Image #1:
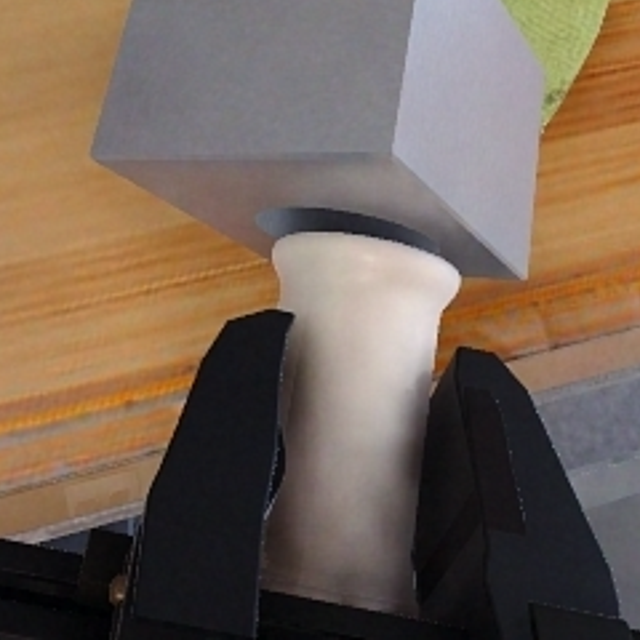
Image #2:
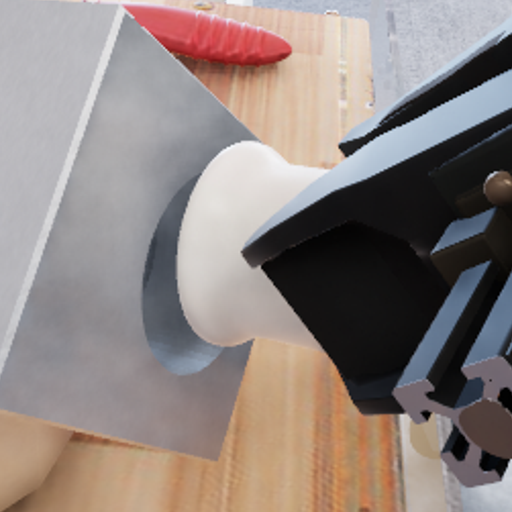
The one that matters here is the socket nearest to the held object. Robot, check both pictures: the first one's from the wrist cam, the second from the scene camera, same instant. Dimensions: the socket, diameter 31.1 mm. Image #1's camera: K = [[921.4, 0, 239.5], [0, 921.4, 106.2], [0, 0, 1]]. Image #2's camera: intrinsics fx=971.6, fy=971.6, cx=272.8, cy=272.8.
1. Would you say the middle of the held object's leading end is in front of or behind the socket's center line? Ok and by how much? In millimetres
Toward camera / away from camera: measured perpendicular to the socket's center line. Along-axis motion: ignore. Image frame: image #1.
3.7 mm in front
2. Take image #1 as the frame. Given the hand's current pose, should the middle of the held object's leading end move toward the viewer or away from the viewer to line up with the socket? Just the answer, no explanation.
Away
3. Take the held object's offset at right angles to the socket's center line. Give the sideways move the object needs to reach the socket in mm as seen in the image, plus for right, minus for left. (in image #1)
-3.8 mm
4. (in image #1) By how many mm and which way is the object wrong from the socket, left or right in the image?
3.8 mm right
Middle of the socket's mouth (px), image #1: (345, 237)
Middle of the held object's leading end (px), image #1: (365, 258)
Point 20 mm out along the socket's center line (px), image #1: (326, 356)
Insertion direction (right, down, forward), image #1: [0.20, -0.91, 0.36]
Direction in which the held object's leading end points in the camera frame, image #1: [0.20, -0.91, 0.36]
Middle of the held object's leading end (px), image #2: (230, 242)
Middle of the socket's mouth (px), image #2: (203, 273)
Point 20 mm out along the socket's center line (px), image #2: (322, 298)
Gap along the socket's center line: 3.8 mm
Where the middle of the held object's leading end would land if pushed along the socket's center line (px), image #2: (209, 238)
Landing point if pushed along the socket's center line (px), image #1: (369, 235)
